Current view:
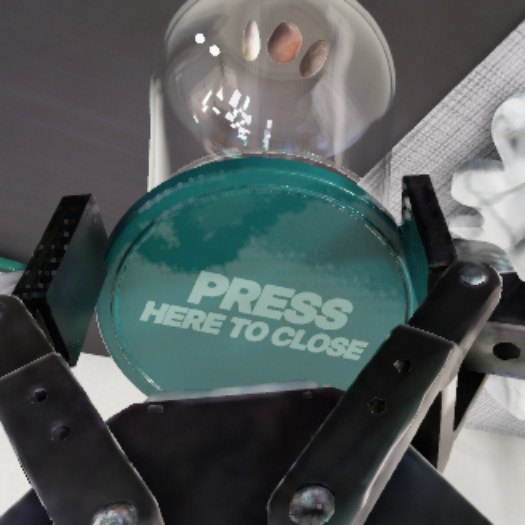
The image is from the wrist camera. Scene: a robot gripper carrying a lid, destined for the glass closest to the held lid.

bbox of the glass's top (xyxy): [145, 148, 386, 303]
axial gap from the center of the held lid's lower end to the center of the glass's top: 24 mm
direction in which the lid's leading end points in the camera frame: [-0.11, -0.45, 0.89]
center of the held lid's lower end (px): (263, 300)
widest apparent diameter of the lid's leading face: 323 px
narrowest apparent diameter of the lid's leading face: 260 px
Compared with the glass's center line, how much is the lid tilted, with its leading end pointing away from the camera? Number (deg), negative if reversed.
19
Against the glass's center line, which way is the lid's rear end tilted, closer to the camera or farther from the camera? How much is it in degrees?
19 degrees closer
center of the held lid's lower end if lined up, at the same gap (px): (265, 301)
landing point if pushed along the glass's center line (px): (267, 234)
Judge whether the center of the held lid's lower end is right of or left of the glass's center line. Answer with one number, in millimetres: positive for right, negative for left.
-1
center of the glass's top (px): (269, 235)
